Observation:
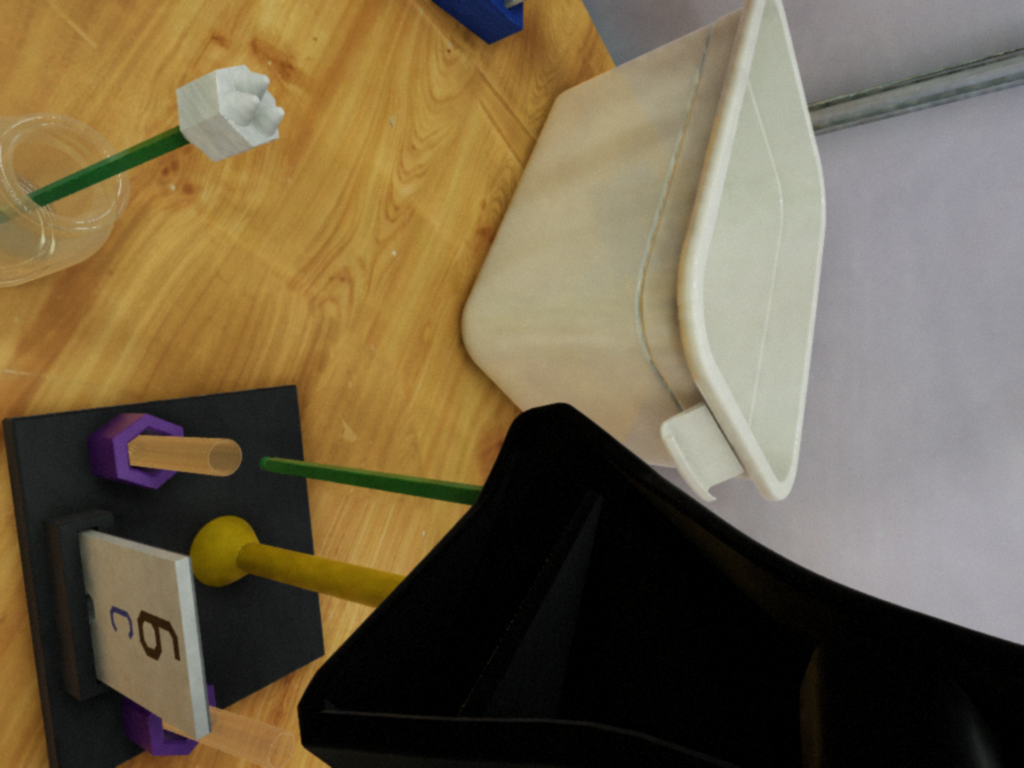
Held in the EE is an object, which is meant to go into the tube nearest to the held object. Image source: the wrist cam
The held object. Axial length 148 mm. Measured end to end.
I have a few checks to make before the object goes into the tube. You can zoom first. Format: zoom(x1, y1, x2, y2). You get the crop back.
zoom(170, 400, 350, 580)
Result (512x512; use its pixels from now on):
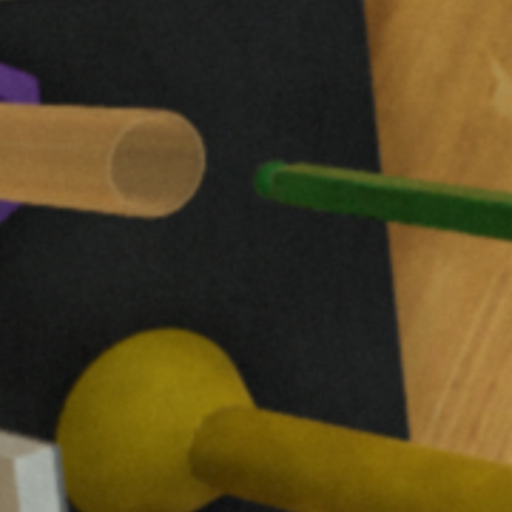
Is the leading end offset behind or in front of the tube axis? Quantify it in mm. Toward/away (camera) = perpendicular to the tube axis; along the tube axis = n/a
behind, 10.0 mm
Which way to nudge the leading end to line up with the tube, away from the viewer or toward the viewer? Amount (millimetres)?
toward, 10.0 mm
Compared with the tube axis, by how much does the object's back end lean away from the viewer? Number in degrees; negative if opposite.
-3.1
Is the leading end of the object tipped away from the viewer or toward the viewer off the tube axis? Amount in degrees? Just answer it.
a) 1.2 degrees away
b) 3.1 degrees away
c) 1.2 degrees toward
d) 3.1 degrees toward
b
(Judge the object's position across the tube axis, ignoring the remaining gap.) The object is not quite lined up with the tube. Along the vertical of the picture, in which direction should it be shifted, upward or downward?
Upward
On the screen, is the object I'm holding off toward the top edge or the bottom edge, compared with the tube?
bottom
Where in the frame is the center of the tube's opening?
[155, 163]
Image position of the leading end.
[264, 178]
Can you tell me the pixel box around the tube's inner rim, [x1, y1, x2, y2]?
[111, 118, 198, 208]
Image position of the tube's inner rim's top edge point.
[162, 118]
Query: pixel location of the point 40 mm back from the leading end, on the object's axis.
[457, 208]
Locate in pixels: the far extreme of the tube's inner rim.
[197, 167]
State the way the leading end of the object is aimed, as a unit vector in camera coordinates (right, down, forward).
[-0.76, 0.00, 0.65]
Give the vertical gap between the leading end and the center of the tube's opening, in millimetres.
7.0 mm
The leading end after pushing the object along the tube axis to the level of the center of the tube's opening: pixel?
[232, 176]
